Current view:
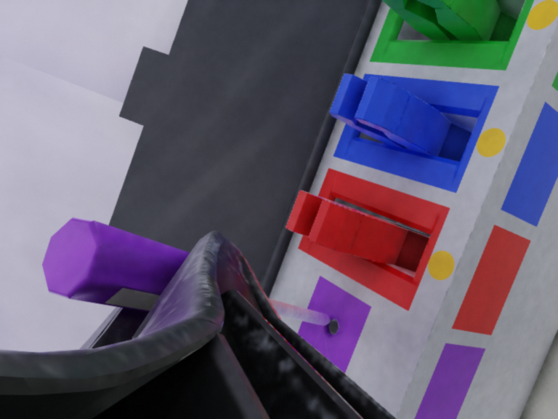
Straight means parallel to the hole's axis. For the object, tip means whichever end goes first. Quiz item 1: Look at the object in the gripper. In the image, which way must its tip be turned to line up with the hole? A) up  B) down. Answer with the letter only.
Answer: A
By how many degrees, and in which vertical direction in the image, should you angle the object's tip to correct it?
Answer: 2° up
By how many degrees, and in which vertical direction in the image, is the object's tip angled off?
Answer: 2° down
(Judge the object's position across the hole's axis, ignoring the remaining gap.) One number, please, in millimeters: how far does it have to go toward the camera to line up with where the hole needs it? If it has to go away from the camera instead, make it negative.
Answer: -1.9 mm
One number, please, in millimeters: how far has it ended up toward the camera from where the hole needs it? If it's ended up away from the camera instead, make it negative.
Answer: +1.9 mm
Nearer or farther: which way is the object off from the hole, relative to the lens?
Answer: Nearer
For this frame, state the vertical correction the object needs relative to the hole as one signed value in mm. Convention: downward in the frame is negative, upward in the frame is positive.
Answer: -2.2 mm
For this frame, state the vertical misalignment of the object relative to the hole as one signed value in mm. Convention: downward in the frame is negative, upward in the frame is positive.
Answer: +2.2 mm
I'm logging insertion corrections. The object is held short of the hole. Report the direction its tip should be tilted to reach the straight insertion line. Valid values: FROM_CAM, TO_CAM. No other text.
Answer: TO_CAM
